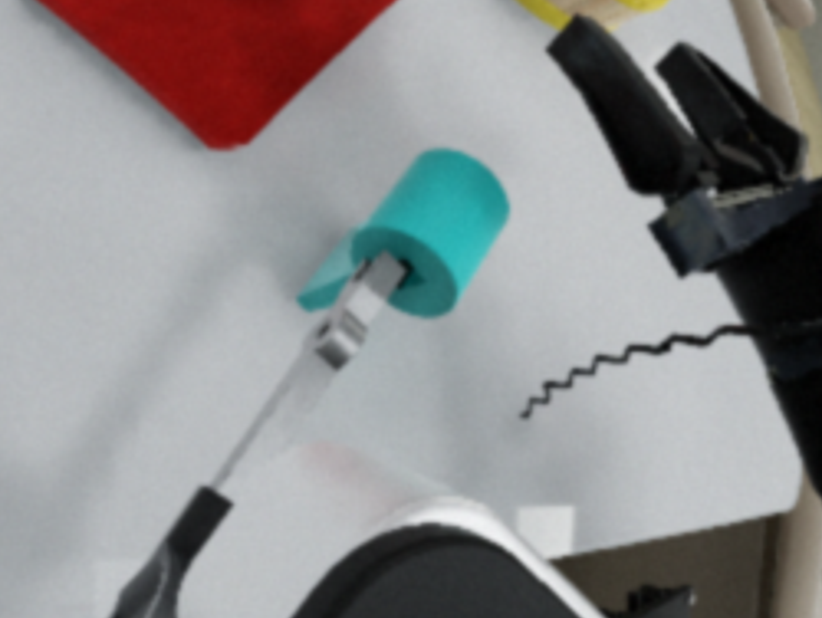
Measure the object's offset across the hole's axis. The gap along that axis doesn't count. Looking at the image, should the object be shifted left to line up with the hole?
No
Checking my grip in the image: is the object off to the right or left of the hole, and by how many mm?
Left, 6.4 mm
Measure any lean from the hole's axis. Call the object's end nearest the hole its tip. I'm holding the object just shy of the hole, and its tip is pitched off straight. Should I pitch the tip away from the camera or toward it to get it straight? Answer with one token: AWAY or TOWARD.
AWAY
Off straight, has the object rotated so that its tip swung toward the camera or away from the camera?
Toward the camera
